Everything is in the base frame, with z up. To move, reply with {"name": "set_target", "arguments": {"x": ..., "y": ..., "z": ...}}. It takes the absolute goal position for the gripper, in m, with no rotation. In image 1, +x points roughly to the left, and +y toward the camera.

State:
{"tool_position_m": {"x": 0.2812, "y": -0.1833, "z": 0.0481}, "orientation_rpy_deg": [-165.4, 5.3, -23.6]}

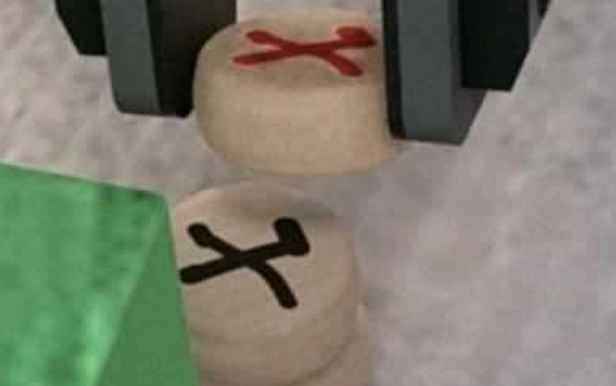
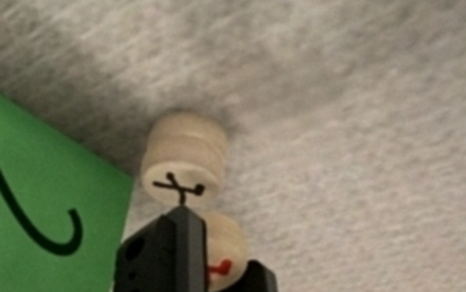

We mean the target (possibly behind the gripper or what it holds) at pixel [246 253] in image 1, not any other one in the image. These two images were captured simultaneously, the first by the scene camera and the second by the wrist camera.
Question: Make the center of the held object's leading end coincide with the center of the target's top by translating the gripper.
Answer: {"name": "set_target", "arguments": {"x": 0.2894, "y": -0.1824, "z": 0.0320}}
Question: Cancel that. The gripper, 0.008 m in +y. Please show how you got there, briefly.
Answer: Now at {"x": 0.2812, "y": -0.1833, "z": 0.0481}
Move by {"x": 0.0000, "y": 0.0080, "z": 0.0000}
x: 0.2812 + 0.0000 = 0.2812
y: -0.1833 + 0.0080 = -0.1753
z: 0.0481 + 0.0000 = 0.0481
Final answer: {"name": "set_target", "arguments": {"x": 0.2812, "y": -0.1753, "z": 0.0481}}
